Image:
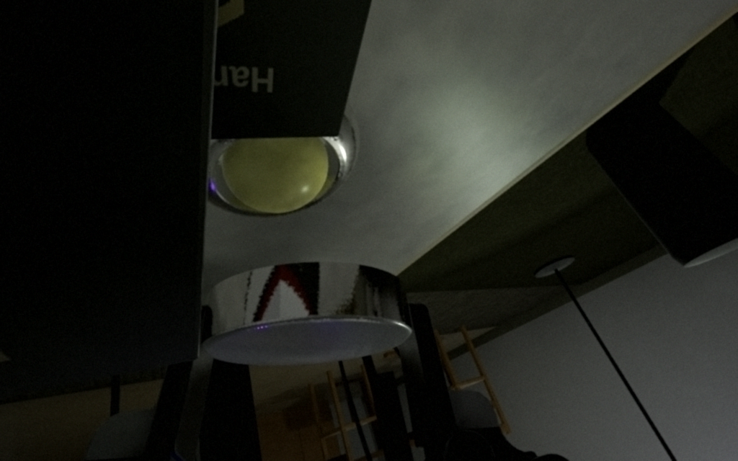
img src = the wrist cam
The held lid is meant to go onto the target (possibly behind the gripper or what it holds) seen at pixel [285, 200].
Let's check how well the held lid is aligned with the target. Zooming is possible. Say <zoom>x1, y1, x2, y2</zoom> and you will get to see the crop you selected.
<zoom>160, 80, 460, 380</zoom>
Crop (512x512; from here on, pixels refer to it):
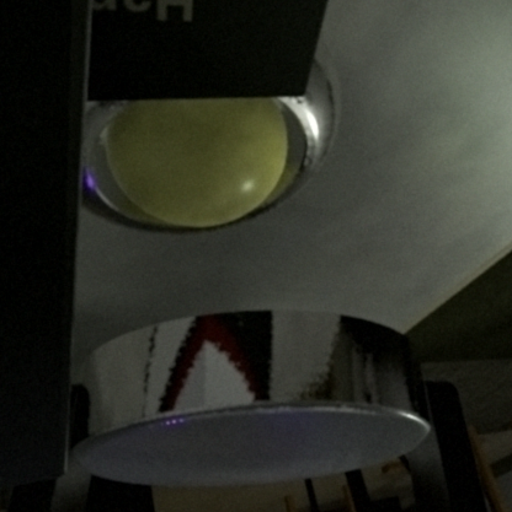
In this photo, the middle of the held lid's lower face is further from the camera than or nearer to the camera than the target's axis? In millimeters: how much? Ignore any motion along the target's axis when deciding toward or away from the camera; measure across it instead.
0 mm
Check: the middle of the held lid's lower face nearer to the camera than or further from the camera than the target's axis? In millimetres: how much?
0 mm
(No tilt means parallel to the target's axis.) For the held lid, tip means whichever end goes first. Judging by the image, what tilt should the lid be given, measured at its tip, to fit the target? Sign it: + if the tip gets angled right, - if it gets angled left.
-11°
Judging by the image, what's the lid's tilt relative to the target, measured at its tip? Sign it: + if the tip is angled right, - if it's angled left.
11°
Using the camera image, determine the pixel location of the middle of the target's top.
(214, 205)
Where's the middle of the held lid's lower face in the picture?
(257, 376)
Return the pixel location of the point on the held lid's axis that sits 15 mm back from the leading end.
(259, 456)
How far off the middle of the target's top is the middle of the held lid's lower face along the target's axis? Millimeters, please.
43 mm
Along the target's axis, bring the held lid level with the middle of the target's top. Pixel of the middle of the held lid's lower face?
(215, 203)
